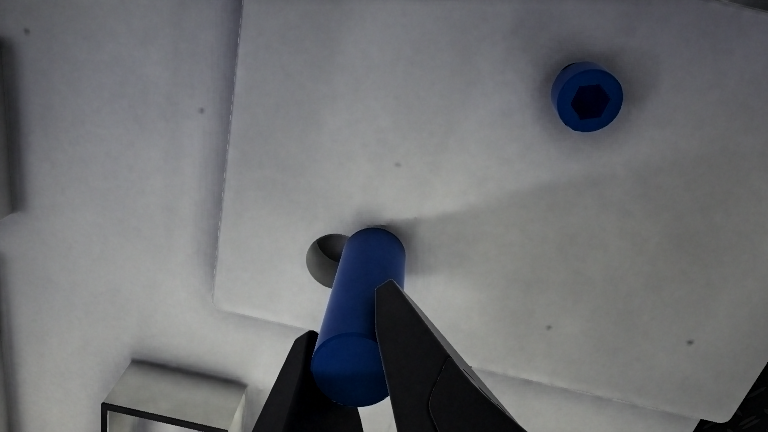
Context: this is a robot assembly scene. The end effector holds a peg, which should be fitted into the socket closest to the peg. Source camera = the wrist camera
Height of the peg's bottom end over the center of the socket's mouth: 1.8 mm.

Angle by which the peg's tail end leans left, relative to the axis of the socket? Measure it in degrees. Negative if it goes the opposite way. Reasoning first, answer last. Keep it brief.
Leading end at x=374, y=255
30 mm back along its center line: x=363, y=316
If it were straight, that would be at x=360, y=326
The difference has a component of 1.0 px right
At about 4.73 px/mm, that's 1.0 / 4.73 = 0.2 mm
Its tail end leans asin(0.2 / 30) = 0° that way
Answer: 0
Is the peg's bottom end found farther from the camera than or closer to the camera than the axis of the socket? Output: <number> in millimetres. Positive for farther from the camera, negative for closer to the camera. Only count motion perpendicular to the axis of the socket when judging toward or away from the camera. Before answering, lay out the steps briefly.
Leading end at x=374, y=255, socket at x=337, y=262
Gap along the axis ≈ 1.8 mm
Pushed straight in, it lands at x=374, y=252
Its miss has a component of 18.8 px closer to the camera
Scale that way ≈ 3.29 px/mm
Offset = 18.8 / 3.29 = 5.7 mm
Answer: -5.7
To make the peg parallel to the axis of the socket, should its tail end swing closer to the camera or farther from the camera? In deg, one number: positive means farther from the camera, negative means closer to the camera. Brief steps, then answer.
Leading end at x=374, y=255
30 mm back along its center line: x=363, y=316
If it were straight, that would be at x=360, y=326
The difference has a component of 9.5 px closer to the camera
At about 3.87 px/mm, that's 9.5 / 3.87 = 2.5 mm
Its tail end leans asin(2.5 / 30) = 5° that way, so its leading end points farther from the camera
Answer: 5
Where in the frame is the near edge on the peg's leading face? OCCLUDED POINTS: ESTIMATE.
x=381, y=227
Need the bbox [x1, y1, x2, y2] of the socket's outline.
[306, 234, 369, 288]
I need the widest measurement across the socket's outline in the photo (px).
64
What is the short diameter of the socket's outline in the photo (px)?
54
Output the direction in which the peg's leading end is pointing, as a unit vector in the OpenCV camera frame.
[0.06, -0.37, 0.93]
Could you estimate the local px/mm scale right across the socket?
3.8
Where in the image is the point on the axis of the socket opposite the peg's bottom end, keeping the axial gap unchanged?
x=336, y=266
